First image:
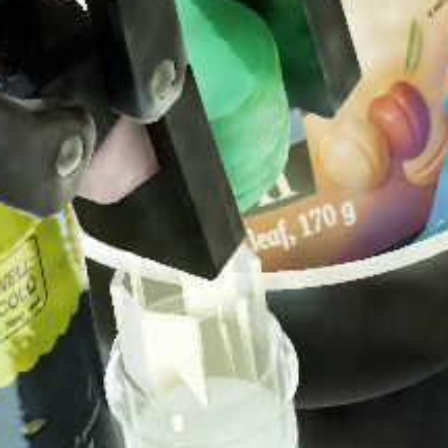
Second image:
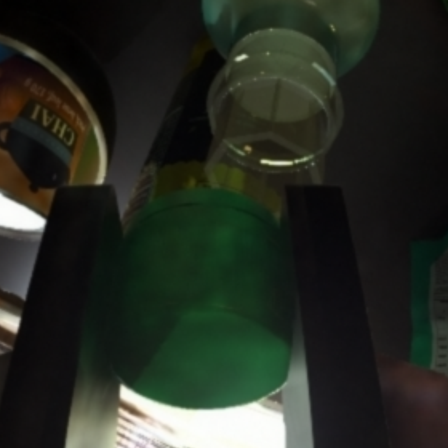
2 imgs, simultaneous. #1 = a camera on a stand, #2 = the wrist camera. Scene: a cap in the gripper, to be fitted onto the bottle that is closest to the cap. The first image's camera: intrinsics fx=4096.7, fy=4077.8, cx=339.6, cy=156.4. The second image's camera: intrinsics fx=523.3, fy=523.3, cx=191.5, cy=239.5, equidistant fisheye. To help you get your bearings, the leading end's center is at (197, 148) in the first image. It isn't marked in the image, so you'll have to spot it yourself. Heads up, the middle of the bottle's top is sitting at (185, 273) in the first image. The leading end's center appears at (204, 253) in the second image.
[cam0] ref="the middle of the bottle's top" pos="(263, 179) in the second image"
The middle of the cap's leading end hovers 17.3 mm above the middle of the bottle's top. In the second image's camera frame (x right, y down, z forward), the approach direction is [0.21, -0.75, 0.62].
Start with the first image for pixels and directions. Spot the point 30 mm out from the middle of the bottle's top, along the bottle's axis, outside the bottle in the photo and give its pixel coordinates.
(158, 106)

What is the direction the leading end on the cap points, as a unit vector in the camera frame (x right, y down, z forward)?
[0.07, 0.58, 0.81]

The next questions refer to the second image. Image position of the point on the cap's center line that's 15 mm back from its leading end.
(201, 335)

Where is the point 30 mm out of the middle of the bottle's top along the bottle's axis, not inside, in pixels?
(234, 334)

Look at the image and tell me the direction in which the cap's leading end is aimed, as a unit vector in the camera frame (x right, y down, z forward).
[0.05, -0.68, 0.73]

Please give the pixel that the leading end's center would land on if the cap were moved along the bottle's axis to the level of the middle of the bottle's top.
(224, 174)

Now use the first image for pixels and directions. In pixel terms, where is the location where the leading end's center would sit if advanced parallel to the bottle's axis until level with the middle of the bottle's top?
(212, 243)

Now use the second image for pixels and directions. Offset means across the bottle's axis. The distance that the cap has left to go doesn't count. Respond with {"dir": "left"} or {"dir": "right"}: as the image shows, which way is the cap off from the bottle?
{"dir": "left"}

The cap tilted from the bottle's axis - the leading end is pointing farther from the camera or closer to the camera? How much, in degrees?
farther, 9°

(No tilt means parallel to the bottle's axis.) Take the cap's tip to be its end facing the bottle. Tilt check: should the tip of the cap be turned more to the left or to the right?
right

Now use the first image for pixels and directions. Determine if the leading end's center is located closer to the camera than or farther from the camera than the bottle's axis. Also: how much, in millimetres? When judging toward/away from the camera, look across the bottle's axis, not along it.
farther, 5 mm

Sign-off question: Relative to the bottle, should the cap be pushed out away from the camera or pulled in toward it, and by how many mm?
In toward the camera, 5 mm
